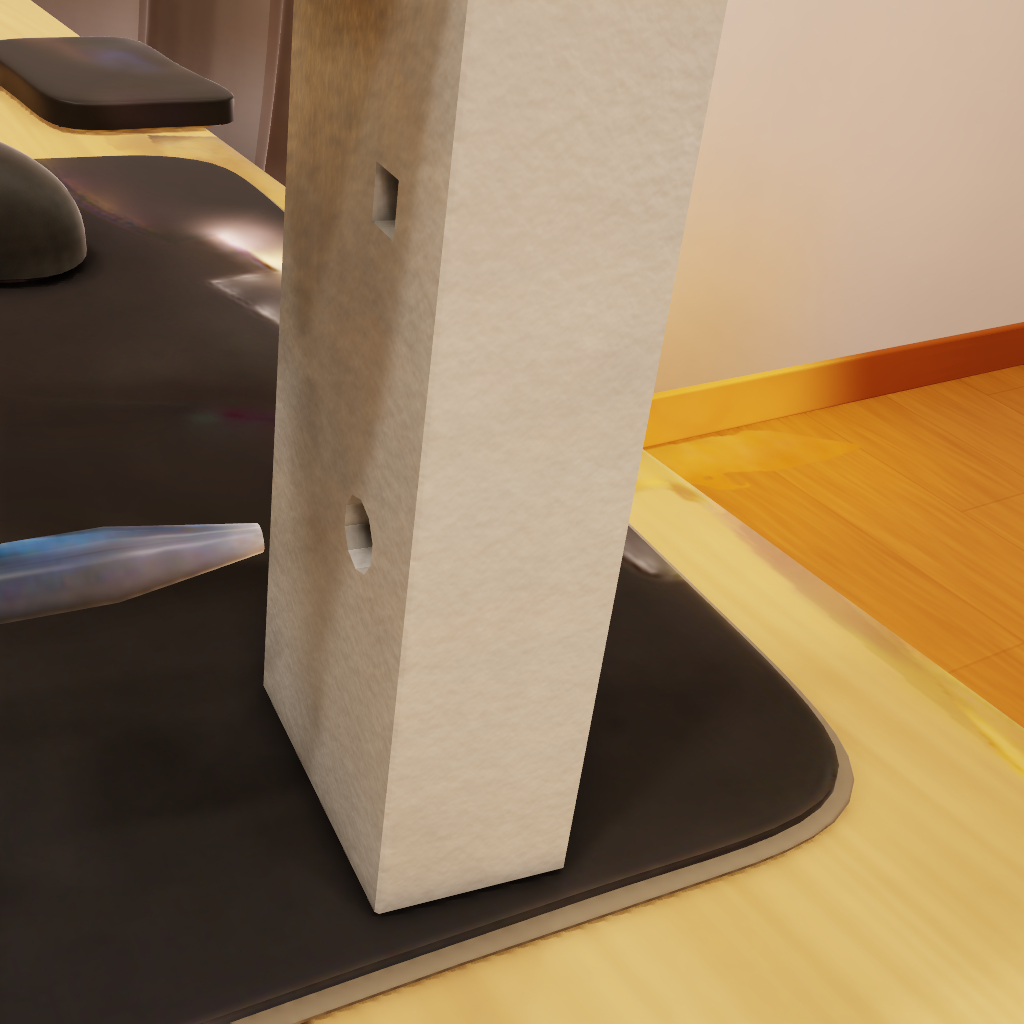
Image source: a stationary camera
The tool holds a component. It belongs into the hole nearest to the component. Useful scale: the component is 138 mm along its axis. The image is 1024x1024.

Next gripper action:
Swing the component's tail end 3.7° up in the image and 4.0° toward the camera, pivoting on its leading end. Shift the component 1.3 mm down in the image and 2.6 mm toward the camera. Then push it straight in.
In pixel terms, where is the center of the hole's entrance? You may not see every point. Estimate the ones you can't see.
(358, 534)
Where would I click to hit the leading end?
(260, 537)
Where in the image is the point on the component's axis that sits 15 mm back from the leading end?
(147, 558)
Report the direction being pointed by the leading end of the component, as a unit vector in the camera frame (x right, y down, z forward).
[0.92, -0.18, 0.36]
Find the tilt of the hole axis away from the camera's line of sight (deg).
71.2
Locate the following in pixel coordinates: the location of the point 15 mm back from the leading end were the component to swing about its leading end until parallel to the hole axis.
(147, 551)
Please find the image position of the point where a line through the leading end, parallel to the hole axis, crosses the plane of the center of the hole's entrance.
(350, 526)
